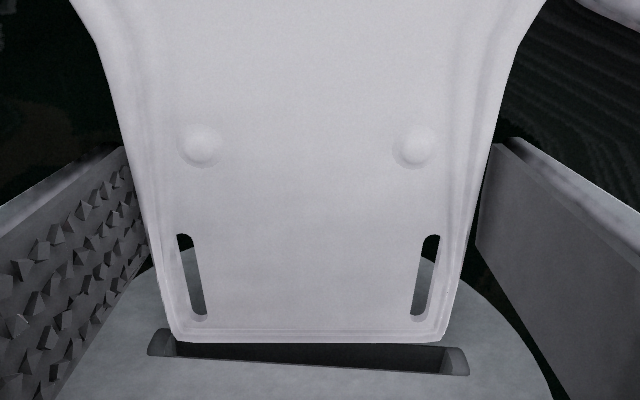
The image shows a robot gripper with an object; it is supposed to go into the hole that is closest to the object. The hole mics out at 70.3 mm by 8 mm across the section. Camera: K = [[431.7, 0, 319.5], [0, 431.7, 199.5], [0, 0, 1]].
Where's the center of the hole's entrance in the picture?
[309, 351]

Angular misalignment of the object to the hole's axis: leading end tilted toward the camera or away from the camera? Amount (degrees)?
Toward, 1°

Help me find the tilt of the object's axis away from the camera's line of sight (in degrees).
45°

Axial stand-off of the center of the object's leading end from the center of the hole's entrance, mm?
2.6 mm

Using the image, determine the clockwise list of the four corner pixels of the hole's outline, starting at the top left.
[172, 330], [447, 348], [455, 374], [161, 355]

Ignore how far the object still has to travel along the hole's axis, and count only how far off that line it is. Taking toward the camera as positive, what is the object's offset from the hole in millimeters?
-2.9 mm

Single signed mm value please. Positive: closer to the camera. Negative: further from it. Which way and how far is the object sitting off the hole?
-2.9

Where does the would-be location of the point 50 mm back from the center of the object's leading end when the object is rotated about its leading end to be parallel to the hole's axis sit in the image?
[323, 148]

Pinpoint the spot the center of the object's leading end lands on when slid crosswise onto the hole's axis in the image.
[310, 343]

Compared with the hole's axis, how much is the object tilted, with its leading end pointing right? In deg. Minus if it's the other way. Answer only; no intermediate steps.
3

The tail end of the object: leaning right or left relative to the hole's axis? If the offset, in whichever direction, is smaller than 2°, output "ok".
Left

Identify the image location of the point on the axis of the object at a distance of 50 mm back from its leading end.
[308, 146]

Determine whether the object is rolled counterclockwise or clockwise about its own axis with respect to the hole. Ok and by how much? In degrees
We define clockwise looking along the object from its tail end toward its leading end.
Counterclockwise, 1°

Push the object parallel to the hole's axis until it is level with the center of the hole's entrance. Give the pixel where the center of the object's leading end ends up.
[308, 342]

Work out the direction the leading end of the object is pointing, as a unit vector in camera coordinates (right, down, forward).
[-0.01, 0.89, 0.46]

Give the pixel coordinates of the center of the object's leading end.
[308, 334]

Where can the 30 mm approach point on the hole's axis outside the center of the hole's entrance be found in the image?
[317, 251]
